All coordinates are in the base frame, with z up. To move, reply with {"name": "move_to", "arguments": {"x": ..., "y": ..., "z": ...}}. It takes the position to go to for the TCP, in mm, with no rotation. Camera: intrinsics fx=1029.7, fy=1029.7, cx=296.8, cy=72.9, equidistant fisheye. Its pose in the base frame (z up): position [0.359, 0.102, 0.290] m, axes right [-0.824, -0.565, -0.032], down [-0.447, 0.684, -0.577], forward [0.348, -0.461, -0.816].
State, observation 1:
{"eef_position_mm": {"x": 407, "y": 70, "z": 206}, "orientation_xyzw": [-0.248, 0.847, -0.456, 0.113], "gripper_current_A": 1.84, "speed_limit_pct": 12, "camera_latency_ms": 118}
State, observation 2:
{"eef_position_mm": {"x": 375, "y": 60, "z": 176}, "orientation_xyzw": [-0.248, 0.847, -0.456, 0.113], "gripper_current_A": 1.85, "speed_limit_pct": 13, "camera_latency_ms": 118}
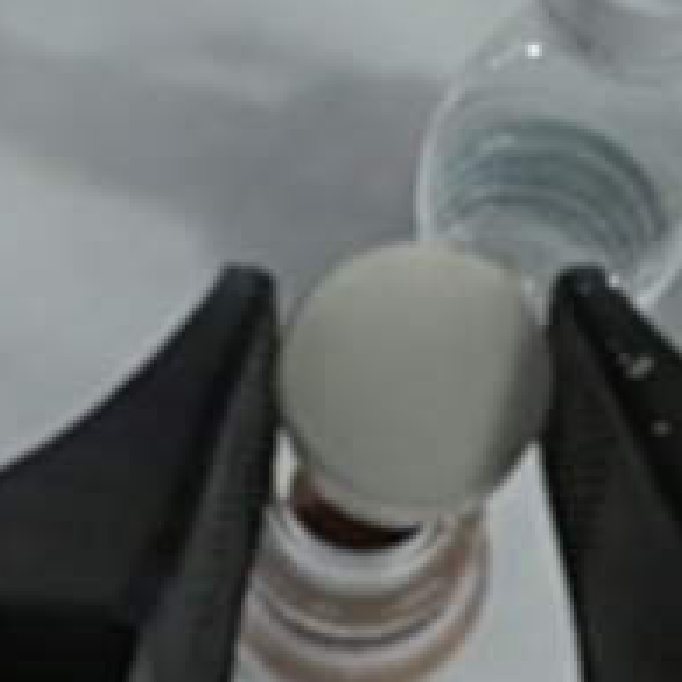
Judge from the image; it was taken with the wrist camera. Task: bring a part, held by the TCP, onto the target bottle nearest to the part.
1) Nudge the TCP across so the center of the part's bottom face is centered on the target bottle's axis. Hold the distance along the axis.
{"name": "move_to", "arguments": {"x": 375, "y": 70, "z": 176}}
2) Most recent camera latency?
118 ms
